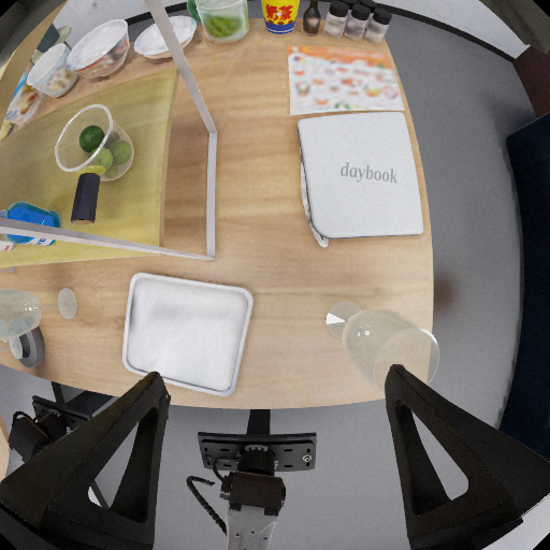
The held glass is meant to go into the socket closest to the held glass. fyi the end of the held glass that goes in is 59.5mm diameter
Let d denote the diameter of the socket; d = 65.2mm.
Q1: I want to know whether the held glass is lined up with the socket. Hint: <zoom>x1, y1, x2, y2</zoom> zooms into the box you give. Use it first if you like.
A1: <zoom>0, 290, 110, 400</zoom>
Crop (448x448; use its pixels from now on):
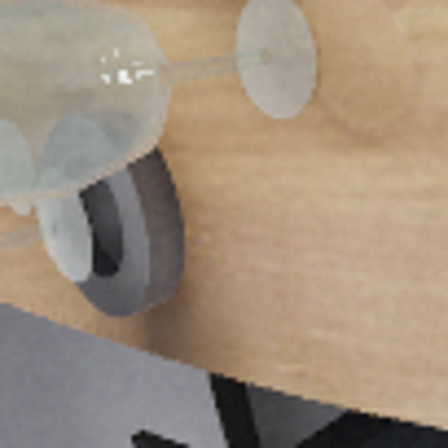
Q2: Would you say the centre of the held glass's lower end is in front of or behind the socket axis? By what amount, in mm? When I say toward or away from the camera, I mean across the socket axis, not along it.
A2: Unclear from this view: probably between 23 mm in front and 1 mm in front. A closer look or another angle would help.
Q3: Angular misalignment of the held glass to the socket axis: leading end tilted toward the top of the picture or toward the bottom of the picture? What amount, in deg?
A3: 0.2 deg down
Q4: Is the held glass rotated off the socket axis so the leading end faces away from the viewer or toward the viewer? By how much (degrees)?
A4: 1.3 deg toward
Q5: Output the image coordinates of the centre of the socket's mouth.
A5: (90, 217)
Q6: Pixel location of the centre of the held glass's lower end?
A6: (63, 225)
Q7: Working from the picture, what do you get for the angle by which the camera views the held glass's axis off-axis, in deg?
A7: 60.9
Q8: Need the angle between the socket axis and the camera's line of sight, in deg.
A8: 58.1
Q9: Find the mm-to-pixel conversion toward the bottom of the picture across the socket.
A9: 1.9
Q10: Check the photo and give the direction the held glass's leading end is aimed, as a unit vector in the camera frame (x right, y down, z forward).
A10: [0.02, -0.02, 1.00]
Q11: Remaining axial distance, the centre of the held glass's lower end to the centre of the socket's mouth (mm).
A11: Unclear at this size: roughly 9 to 76 mm. A closer look would help.
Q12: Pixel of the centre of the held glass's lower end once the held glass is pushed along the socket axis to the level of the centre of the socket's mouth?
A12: (95, 215)
